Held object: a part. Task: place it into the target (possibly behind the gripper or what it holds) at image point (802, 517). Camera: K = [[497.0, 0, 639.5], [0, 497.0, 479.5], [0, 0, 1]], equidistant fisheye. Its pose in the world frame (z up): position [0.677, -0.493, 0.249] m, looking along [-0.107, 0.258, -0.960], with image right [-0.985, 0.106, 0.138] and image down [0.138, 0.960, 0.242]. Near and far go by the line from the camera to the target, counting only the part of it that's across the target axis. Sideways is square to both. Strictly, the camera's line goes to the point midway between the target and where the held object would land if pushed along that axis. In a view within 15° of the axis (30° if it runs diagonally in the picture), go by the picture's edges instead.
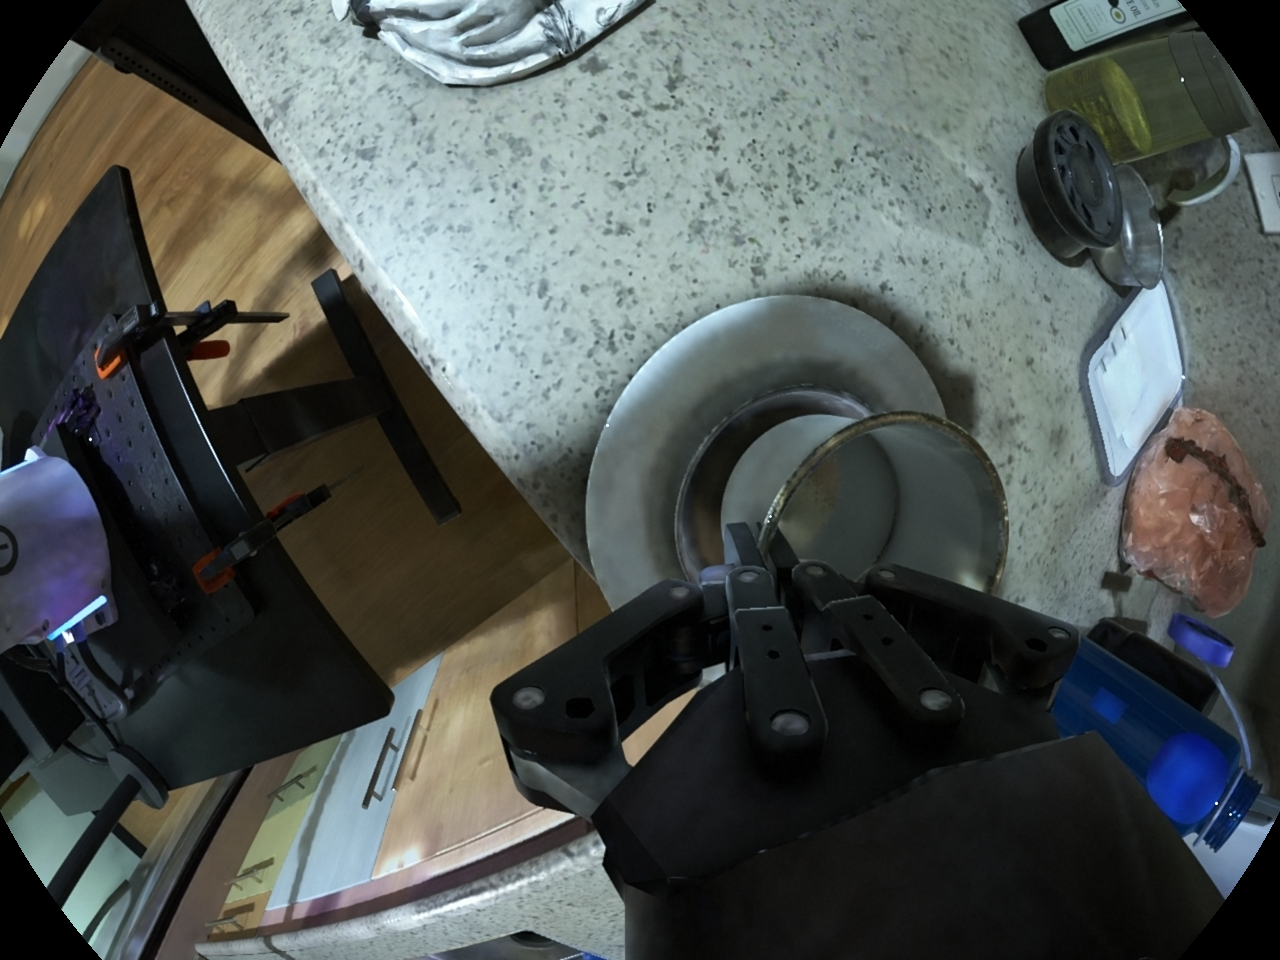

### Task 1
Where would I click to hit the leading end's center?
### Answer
(815, 513)

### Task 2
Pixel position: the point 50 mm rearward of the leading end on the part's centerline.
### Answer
(861, 543)

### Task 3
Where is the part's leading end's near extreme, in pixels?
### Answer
(738, 460)

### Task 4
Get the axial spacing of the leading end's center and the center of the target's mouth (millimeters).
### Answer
17.4 mm

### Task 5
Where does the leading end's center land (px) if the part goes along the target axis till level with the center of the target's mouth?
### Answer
(799, 502)

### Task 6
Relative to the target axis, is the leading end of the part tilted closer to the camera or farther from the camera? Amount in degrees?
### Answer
Farther, 8°

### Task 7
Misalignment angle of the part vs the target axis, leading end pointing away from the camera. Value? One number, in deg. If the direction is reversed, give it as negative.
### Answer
8

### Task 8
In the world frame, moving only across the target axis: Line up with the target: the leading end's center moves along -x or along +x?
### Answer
-x

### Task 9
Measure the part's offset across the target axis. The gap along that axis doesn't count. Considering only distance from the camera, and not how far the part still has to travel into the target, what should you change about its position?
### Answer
Move it farther from the camera

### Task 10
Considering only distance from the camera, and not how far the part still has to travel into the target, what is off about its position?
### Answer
It is too close to the camera

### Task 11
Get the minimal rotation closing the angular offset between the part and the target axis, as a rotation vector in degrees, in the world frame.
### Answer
[-5, -6, 0]

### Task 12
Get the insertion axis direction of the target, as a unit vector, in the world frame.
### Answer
[0.00, 0.00, -1.00]

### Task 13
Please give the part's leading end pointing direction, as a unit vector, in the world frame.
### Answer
[-0.10, 0.09, -0.99]
